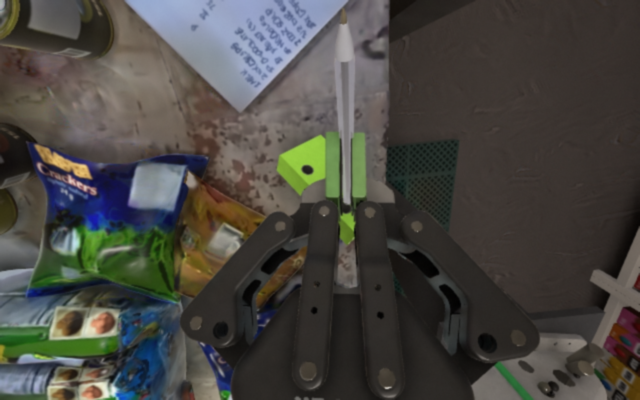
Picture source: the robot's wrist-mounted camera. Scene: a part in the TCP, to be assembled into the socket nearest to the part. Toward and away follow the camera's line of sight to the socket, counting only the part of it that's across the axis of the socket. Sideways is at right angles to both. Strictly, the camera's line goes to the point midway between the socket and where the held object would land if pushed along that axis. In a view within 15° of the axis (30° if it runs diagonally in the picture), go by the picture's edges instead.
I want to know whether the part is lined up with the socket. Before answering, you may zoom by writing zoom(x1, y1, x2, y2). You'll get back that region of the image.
zoom(300, 150, 400, 250)
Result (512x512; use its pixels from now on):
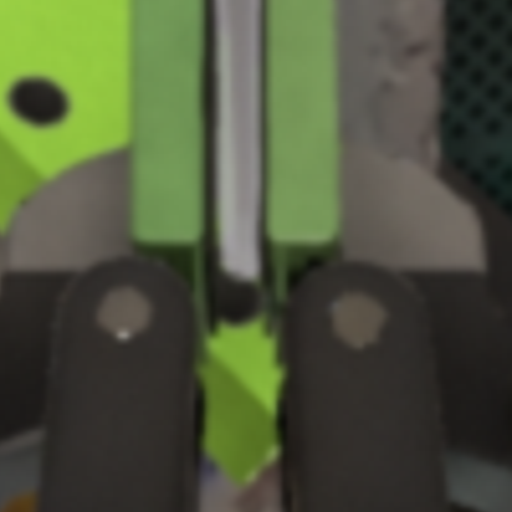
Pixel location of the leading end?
(246, 260)
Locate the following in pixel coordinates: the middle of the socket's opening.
(231, 296)
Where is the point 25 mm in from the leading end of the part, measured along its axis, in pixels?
(244, 186)
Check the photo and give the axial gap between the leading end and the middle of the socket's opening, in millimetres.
1.3
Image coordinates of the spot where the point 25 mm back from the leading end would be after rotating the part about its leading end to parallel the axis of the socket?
(307, 161)
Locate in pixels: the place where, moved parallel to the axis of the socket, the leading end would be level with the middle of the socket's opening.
(243, 264)
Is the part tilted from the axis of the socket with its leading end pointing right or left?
right
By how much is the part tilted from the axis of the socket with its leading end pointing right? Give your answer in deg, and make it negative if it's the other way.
+12
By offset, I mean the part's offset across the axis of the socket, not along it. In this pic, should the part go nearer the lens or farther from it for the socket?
Nearer
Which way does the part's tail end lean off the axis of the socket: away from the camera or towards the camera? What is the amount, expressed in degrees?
19° towards
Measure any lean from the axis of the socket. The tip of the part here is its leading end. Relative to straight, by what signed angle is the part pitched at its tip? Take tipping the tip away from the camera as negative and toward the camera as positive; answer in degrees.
-19°
